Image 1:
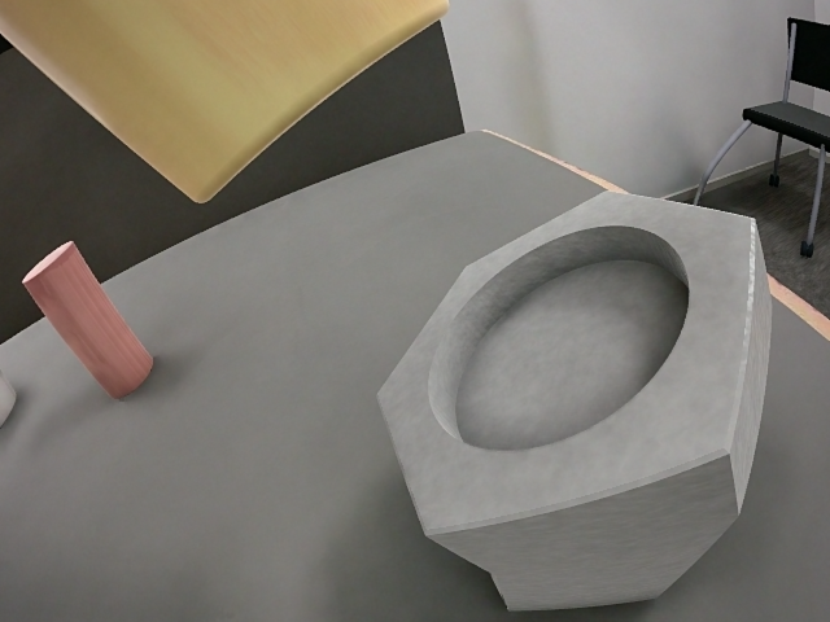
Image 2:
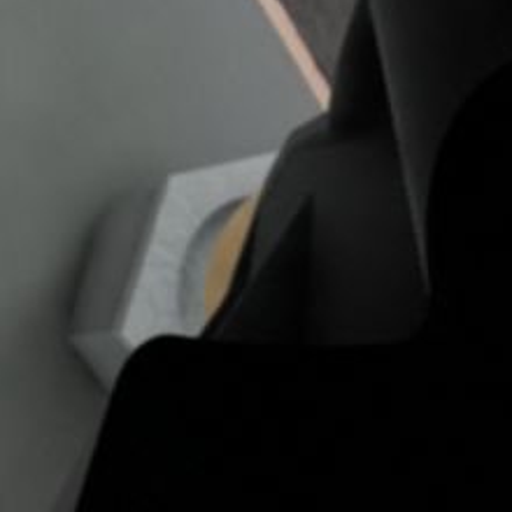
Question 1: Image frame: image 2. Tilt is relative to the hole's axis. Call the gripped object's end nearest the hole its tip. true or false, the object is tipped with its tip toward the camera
true
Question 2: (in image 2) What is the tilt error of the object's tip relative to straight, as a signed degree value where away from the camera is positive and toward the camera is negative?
-5°
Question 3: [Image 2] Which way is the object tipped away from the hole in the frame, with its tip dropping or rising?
rising
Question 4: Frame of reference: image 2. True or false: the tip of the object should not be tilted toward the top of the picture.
True
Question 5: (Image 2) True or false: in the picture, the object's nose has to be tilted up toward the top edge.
False
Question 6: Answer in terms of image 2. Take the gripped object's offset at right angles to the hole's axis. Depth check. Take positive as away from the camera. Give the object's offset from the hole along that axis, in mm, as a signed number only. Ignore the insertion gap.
-8.6
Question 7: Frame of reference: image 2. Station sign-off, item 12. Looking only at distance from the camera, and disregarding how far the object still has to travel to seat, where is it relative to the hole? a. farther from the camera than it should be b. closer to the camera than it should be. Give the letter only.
b
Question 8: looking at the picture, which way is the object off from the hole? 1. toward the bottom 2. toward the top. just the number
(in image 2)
1
